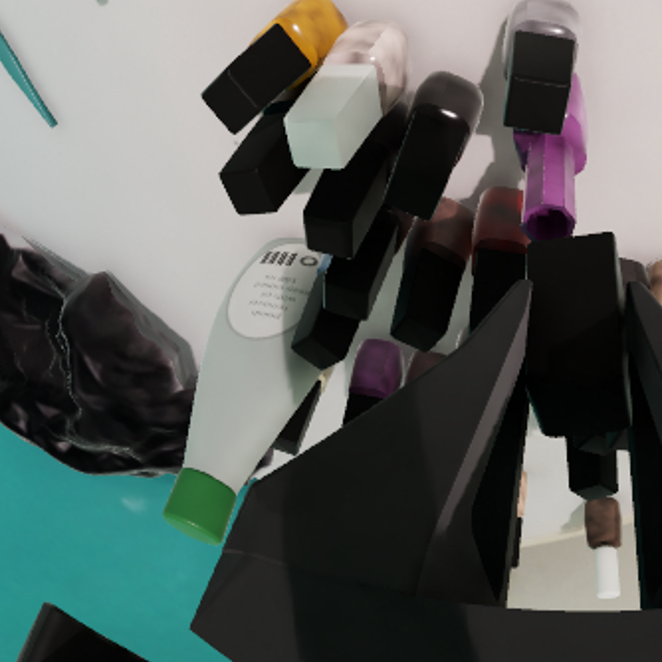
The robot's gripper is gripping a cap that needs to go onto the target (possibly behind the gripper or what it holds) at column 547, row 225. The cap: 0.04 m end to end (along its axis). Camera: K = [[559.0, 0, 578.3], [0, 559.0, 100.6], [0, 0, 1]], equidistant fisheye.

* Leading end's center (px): [576, 271]
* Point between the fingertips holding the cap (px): [579, 303]
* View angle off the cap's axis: 39 deg
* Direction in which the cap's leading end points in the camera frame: [-0.02, -0.36, 0.93]
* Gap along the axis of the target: 24.8 mm
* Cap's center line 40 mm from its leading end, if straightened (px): [583, 422]
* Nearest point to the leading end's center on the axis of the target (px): [546, 291]
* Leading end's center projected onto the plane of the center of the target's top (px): [574, 206]
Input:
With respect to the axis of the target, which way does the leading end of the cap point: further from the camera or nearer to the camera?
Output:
Further
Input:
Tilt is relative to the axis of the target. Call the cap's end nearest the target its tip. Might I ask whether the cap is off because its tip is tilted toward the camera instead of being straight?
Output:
No
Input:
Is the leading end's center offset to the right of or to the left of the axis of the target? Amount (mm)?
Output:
Right, 7.0 mm
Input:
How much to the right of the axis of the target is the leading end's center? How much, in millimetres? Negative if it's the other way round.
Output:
+7.0
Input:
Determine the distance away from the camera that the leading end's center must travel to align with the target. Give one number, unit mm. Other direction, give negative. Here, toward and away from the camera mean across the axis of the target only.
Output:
+6.5
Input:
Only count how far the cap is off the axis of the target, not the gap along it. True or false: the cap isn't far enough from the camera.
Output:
True
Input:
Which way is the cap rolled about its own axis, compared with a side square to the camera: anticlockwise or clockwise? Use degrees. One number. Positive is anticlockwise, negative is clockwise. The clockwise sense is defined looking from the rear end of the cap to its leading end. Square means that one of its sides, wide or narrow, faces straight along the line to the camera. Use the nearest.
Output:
+8
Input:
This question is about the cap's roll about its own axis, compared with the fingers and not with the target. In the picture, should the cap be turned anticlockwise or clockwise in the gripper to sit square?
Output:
clockwise
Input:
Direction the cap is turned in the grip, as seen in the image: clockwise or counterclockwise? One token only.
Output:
counterclockwise
